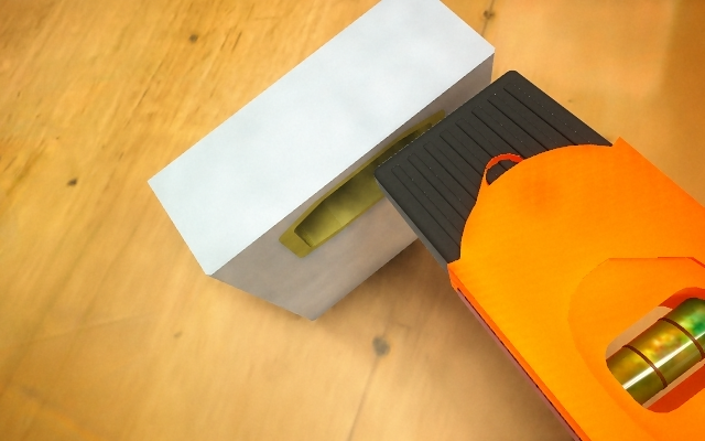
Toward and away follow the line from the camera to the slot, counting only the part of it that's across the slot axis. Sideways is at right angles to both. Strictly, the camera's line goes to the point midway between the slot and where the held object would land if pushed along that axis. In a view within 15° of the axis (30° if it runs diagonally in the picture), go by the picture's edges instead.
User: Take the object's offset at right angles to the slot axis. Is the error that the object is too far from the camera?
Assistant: No

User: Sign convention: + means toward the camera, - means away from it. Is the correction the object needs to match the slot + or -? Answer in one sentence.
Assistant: The correction is -.

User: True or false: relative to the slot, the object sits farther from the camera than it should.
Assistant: False

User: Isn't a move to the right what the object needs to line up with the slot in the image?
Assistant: No

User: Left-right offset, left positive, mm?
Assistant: -22.9 mm

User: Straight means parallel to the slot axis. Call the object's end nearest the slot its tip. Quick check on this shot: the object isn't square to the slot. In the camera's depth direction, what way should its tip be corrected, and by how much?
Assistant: Toward the camera, 4°

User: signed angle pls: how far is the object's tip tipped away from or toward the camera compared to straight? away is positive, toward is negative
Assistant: +4°

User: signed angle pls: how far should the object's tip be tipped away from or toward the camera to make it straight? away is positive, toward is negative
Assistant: -4°
